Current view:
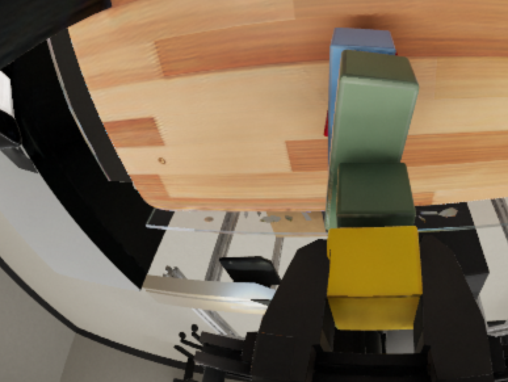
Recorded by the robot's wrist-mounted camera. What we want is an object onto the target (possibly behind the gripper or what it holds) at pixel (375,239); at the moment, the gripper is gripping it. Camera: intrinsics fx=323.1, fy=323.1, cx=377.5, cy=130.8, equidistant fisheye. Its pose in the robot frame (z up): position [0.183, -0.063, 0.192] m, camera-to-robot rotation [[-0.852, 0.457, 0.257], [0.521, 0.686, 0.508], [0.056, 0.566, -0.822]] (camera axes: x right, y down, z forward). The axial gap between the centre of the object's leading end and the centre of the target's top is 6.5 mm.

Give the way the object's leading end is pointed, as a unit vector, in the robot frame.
[-0.06, 0.03, -1.00]

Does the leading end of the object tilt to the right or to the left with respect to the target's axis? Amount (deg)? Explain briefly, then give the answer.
Leading end at (375, 250)
20 mm back along its center line: (374, 299)
If it were straight, that would be at (378, 299)
The difference has a component of 4.2 px to the left
At about 3.07 px/mm, that's 4.2 / 3.07 = 1.4 mm
Its rear end leans asin(1.4 / 20) = 4° that way, so its leading end points to the right
Final answer: 4 deg right

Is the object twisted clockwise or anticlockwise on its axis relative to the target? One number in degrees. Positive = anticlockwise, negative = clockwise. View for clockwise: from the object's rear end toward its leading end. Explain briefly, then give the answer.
Across its leading end, its midline runs from (335, 250) to (417, 248)
Matched to the target, that would run from (334, 248) to (416, 251)
So it's rolled about 6° anticlockwise
Final answer: 6

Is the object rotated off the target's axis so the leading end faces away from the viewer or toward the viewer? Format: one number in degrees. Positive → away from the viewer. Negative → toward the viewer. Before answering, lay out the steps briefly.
Leading end at (375, 250)
20 mm back along its center line: (374, 299)
If it were straight, that would be at (378, 299)
The difference has a component of 0.0 px away from the viewer
At about 1.27 px/mm, that's 0.0 / 1.27 = 0.0 mm
Its rear end leans asin(0.0 / 20) = 0° that way
Final answer: 0

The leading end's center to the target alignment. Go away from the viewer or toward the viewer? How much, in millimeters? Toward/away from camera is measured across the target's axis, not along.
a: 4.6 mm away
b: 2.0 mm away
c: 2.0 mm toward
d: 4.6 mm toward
b

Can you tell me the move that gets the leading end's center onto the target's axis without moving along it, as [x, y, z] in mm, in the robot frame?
[1.0, 1.7, 0.0]
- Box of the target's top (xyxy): [335, 213, 417, 260]
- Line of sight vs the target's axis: 54 deg
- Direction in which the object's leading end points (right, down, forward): [0.01, -0.57, 0.82]
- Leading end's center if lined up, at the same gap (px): (375, 253)
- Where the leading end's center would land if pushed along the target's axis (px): (374, 236)
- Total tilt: 4 deg
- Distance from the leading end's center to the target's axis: 2.0 mm
